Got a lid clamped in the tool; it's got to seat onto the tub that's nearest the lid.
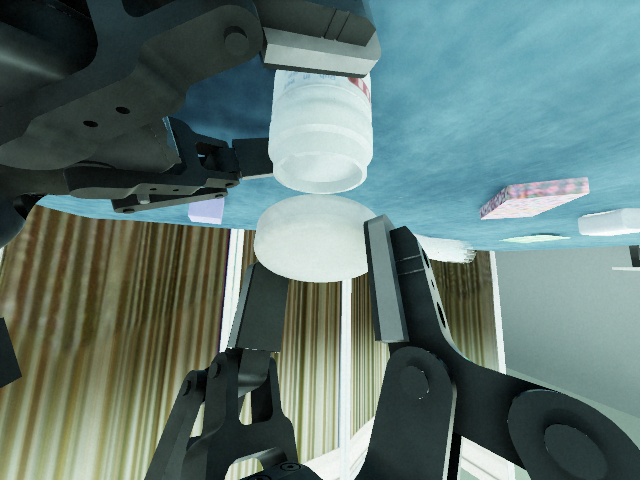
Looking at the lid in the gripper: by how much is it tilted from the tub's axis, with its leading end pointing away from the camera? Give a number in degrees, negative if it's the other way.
+25
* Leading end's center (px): x=319, y=237
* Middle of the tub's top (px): x=319, y=177
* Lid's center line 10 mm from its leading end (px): x=318, y=256
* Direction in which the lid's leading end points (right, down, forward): [0.02, -0.84, 0.54]
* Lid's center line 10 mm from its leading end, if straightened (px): x=318, y=258
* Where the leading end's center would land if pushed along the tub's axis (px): x=320, y=177
